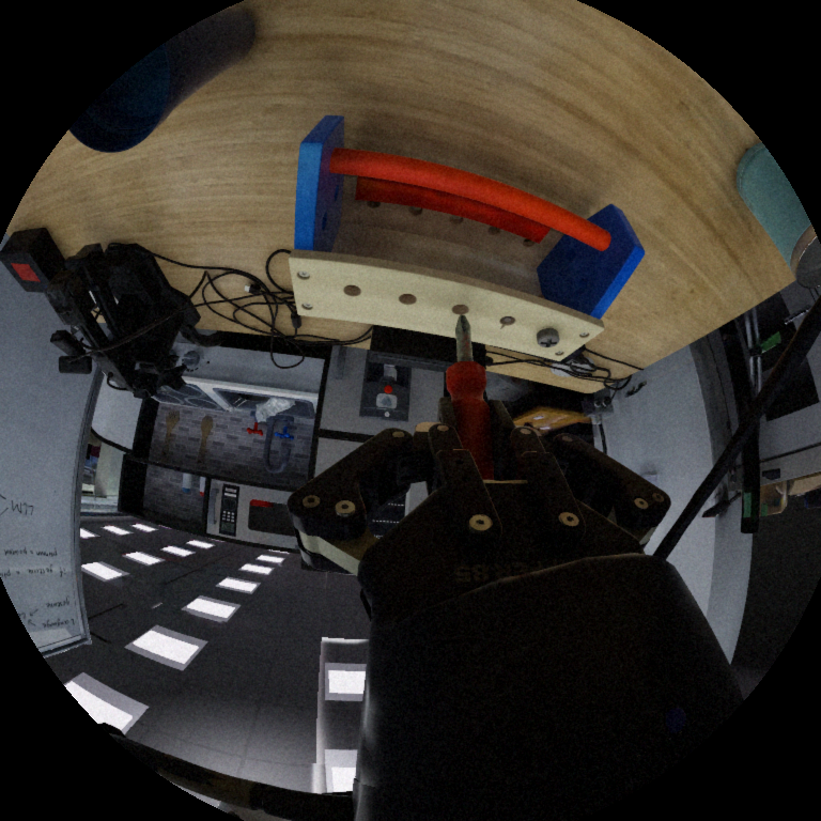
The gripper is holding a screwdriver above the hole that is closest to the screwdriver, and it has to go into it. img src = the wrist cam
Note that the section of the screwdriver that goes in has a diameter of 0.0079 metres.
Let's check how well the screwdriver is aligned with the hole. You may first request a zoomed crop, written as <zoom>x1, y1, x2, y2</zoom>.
<zoom>420, 270, 530, 380</zoom>
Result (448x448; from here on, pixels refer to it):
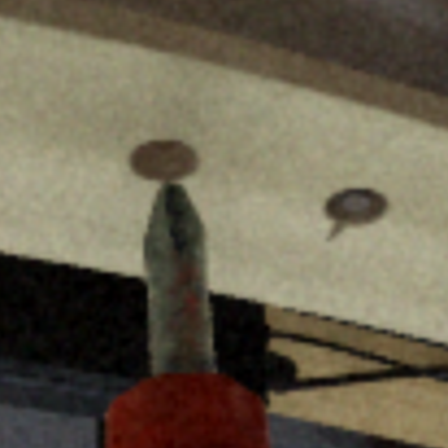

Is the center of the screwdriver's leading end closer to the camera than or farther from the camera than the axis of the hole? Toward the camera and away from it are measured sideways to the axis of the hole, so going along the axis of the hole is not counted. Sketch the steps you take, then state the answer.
Leading end at [170, 189], hole at [163, 161]
Gap along the axis ≈ 9.0 mm
Pushed straight in, it lands at [169, 149]
Its miss has a component of 12.3 px closer to the camera
Scale that way ≈ 3.27 px/mm
Offset = 12.3 / 3.27 = 3.8 mm
=> closer

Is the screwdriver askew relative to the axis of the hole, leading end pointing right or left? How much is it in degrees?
left, 2°

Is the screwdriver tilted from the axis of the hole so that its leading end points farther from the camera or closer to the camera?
farther
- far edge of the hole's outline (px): [164, 181]
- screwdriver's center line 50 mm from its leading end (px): [185, 412]
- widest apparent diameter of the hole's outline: 66 px
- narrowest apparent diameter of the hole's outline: 39 px
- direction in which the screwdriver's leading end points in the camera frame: [0.06, -0.86, 0.50]
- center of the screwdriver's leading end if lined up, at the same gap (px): [164, 201]
